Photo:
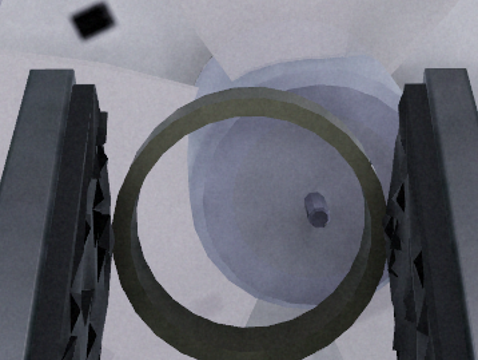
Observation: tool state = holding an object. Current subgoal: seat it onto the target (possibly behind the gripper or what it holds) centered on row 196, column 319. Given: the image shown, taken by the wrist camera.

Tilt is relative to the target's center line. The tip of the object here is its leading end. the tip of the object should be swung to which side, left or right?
left
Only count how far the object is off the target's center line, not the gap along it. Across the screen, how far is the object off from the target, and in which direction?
8 mm to the left
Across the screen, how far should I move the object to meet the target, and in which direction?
8 mm to the right
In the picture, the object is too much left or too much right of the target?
Too much left
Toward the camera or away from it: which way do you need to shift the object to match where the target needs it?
Away
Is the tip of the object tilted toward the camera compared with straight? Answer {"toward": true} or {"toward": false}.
{"toward": false}
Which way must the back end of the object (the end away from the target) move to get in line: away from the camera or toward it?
Away from the camera
